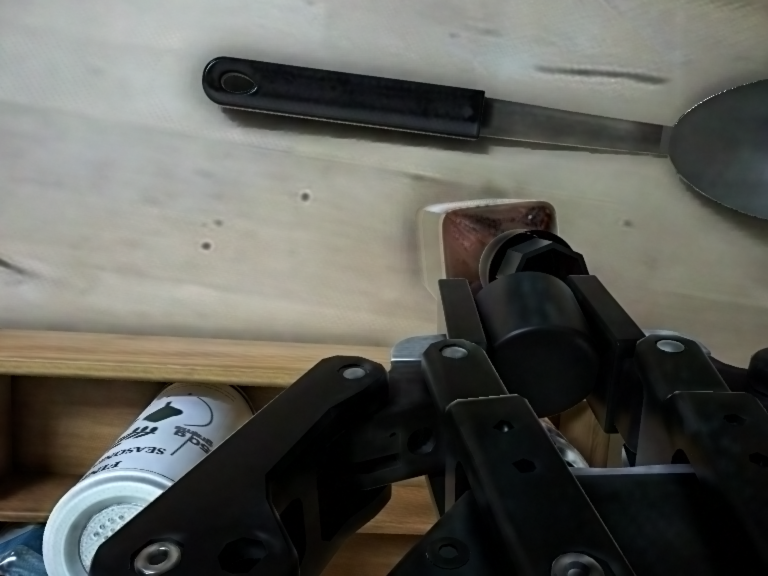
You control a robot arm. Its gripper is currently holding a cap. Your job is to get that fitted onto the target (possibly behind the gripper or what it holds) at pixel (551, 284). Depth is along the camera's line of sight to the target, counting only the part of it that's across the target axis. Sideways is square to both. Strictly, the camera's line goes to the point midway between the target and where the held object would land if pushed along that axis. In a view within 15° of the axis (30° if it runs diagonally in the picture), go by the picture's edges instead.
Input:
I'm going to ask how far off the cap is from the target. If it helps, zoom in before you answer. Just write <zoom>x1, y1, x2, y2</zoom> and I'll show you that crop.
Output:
<zoom>370, 130, 630, 390</zoom>
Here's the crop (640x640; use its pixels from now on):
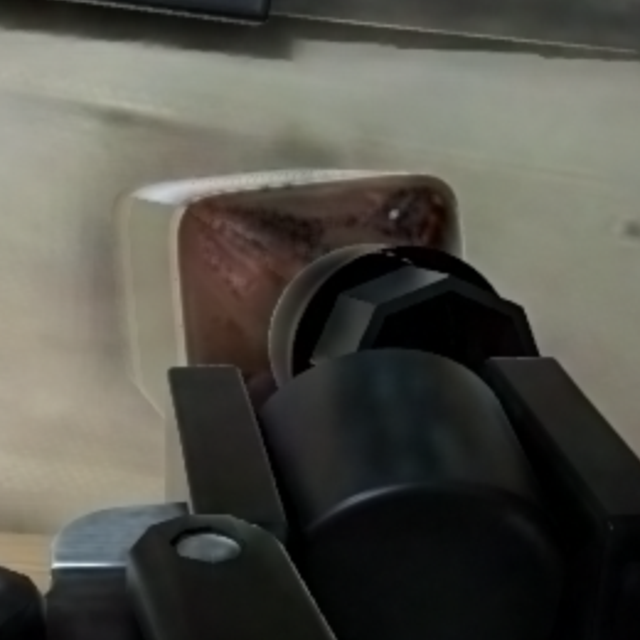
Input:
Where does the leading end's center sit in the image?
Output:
[372, 460]
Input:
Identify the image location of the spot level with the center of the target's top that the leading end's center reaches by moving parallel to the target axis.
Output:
[336, 434]
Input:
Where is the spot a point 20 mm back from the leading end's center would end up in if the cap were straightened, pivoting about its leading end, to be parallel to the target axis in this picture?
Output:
[433, 504]
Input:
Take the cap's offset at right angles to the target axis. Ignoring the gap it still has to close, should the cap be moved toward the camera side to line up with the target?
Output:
No
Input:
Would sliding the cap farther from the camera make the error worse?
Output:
No
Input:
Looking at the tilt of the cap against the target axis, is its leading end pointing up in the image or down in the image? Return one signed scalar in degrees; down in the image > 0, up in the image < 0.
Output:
-24.8
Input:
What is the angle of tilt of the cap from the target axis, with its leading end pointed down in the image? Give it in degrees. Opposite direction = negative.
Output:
-24.8
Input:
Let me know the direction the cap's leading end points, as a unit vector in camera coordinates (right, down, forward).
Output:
[-0.03, -0.59, 0.81]
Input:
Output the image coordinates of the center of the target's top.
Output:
[446, 379]
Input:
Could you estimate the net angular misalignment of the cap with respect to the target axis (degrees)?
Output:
27.9°
